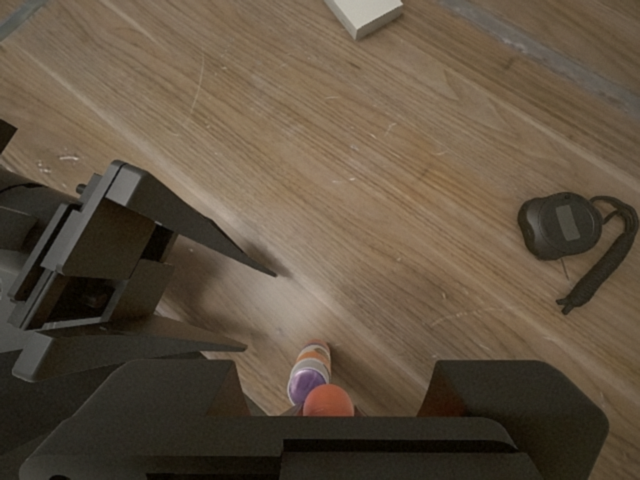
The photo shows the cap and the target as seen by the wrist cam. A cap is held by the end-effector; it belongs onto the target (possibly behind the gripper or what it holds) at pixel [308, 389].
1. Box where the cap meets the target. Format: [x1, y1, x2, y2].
[240, 320, 390, 470]
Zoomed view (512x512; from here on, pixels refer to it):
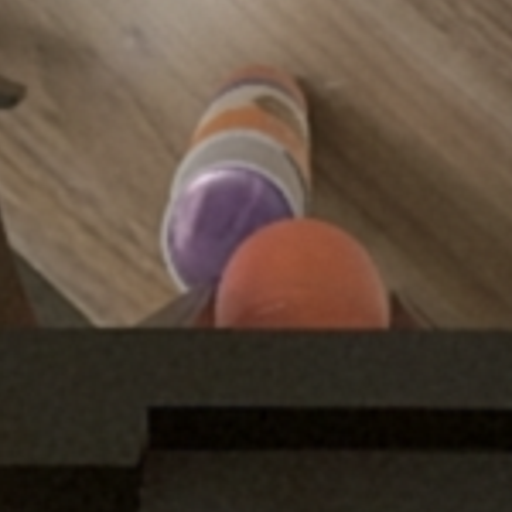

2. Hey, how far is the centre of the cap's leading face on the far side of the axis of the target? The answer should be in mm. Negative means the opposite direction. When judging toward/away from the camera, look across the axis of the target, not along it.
5.8

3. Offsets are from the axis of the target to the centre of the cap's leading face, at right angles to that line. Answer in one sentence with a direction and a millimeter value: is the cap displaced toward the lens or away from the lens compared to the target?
It is displaced 5.8 mm away from the lens.
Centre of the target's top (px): (232, 236)
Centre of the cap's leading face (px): (301, 305)
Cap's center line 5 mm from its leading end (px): (301, 321)
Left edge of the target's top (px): (161, 227)
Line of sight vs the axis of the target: 18°
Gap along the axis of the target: 9.8 mm
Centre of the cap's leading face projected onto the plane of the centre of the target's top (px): (301, 282)
